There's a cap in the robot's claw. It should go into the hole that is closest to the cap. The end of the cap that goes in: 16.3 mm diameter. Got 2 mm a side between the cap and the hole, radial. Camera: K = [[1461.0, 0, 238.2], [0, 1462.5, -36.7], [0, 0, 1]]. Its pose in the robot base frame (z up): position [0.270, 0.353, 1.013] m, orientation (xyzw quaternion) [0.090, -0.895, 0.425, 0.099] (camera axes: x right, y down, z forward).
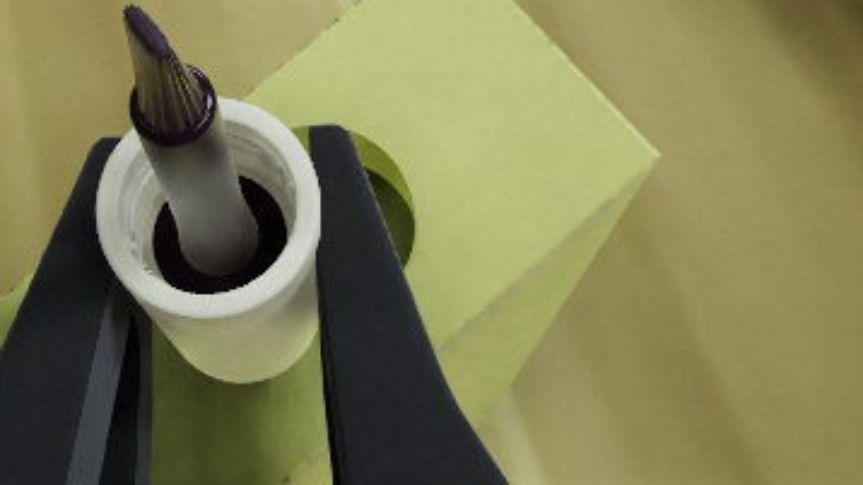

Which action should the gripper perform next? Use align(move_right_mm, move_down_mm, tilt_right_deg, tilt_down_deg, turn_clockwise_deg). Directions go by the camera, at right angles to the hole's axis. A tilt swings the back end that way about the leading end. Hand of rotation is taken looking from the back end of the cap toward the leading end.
align(7.3, -8.3, -4, 4, 0)
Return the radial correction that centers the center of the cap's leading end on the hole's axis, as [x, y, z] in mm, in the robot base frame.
[-5.1, -7.0, 6.9]
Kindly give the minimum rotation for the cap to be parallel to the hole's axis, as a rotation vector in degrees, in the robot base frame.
[-5, 3, 0]
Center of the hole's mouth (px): (316, 221)
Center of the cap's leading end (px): (243, 302)
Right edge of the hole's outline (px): (415, 219)
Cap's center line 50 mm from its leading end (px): (195, 171)
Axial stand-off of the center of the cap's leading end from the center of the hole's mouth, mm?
Hard to tell when looking along the axis: about 0 to 12 mm. A side view would settle it.
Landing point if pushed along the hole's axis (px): (246, 305)
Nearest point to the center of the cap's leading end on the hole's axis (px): (314, 217)
